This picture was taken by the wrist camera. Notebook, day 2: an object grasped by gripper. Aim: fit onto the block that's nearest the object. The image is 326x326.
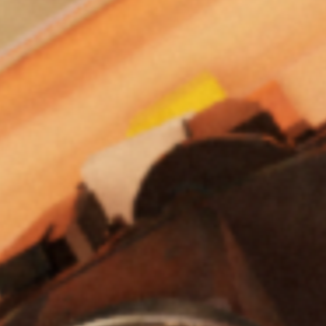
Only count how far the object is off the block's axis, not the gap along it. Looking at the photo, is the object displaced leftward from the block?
Yes

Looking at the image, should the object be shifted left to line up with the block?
No

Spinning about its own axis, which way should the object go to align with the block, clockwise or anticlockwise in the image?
It should go anticlockwise.

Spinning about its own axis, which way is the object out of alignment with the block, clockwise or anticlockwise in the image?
It's out clockwise.

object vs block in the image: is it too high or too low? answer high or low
low
